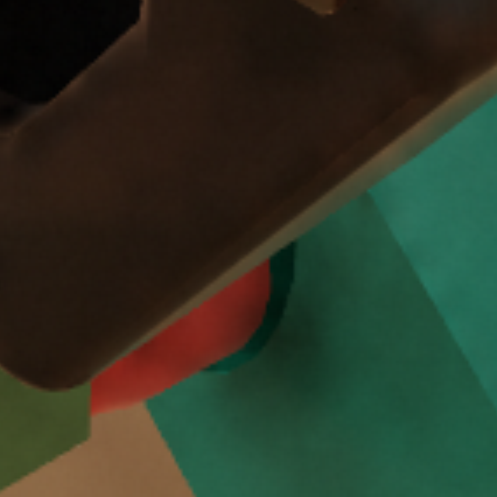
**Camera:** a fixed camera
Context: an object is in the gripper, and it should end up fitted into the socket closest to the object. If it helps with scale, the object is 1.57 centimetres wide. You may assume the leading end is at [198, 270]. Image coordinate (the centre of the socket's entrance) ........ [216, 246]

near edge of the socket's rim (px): [297, 248]
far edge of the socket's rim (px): [138, 243]
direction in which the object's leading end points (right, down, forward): [0.63, -0.07, 0.77]
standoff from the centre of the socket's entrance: 4 mm
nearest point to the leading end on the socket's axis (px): [165, 244]
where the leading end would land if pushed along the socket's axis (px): [249, 272]
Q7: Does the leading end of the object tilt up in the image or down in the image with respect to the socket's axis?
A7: up
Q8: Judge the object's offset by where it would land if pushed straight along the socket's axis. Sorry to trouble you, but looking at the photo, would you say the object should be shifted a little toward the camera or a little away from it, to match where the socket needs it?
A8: away
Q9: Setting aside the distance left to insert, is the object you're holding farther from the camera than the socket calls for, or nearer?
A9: Nearer
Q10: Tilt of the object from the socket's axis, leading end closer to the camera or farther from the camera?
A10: farther
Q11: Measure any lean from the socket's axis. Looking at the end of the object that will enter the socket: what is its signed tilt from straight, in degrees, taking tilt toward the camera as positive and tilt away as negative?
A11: -14°
